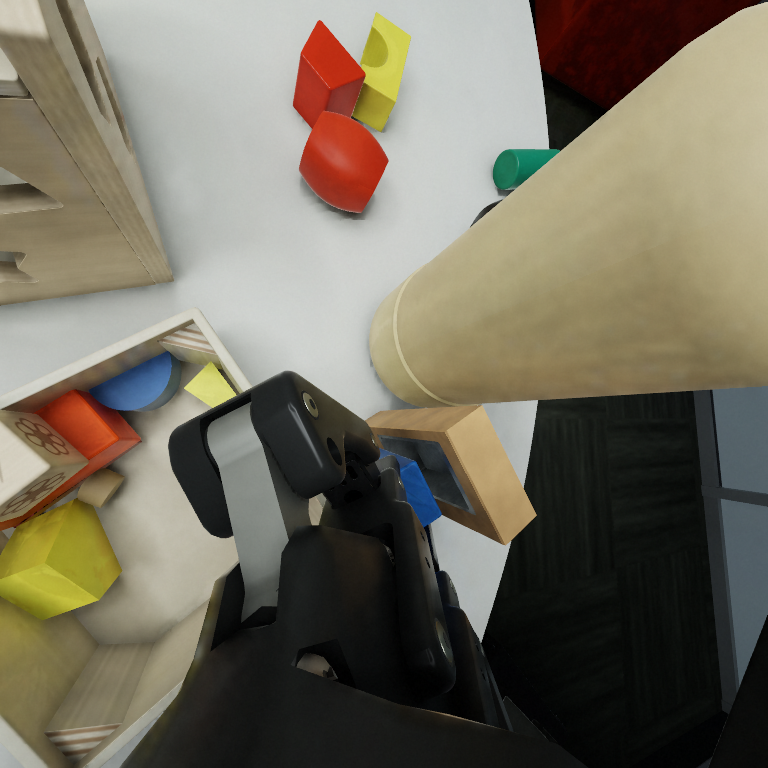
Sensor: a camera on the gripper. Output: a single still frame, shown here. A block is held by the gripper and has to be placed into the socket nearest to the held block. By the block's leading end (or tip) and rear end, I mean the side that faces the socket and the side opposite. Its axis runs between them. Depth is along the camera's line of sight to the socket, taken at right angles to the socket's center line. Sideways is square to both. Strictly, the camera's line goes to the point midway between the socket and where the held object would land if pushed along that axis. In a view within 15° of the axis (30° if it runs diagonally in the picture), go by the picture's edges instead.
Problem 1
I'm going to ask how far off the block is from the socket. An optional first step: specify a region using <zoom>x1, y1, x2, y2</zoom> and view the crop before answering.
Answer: <zoom>330, 400, 480, 550</zoom>
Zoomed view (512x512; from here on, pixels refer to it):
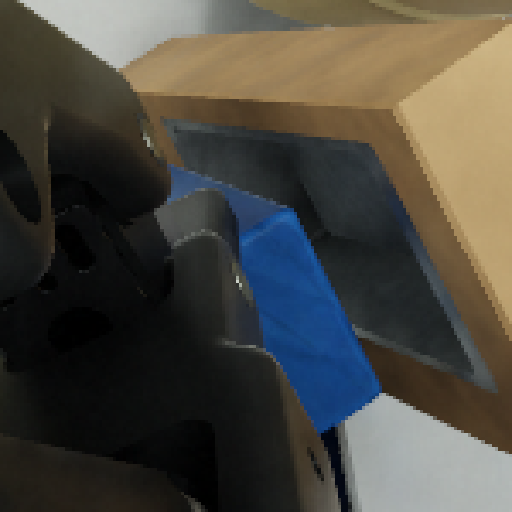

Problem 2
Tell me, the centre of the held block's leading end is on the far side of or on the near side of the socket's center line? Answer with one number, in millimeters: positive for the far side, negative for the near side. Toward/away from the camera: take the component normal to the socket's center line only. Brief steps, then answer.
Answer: Leading end at [262, 259], socket at [300, 231]
Gap along the axis ≈ 4.5 mm
Pushed straight in, it lands at [283, 243]
Its miss has a component of 20.1 px to the far side
Scale that way ≈ 2.08 px/mm
Offset = 20.1 / 2.08 = 9.7 mm
Answer: +9.7

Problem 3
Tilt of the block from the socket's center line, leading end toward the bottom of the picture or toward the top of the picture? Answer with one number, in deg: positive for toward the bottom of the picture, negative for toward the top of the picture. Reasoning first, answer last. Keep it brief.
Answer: Leading end at [262, 259]
10 mm back along its center line: [209, 292]
If it were straight, that would be at [212, 296]
The difference has a component of 4.7 px toward the top of the picture
At about 6.65 px/mm, that's 4.7 / 6.65 = 0.7 mm
Its rear end leans asin(0.7 / 10) = 4° that way, so its leading end points toward the bottom of the picture
Answer: +4

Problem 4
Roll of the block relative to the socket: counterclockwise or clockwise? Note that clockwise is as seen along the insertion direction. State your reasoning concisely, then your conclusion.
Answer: Across its leading end, its midline runs from [222, 179] to [302, 339]
Matched to the socket, that would run from [223, 179] to [300, 338]
So it's rolled about 2° counterclockwise
Answer: Counterclockwise

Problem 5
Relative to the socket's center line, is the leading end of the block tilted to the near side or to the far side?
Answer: Near side

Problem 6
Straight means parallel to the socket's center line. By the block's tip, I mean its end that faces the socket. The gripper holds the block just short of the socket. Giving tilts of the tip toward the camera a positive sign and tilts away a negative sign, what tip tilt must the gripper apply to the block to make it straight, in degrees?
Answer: -4°
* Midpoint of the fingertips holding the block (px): [213, 334]
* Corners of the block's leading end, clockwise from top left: [169, 160], [293, 204], [388, 394], [239, 298]
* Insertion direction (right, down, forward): [0.80, -0.46, 0.38]
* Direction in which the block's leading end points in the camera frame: [0.85, -0.44, 0.29]
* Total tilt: 6°
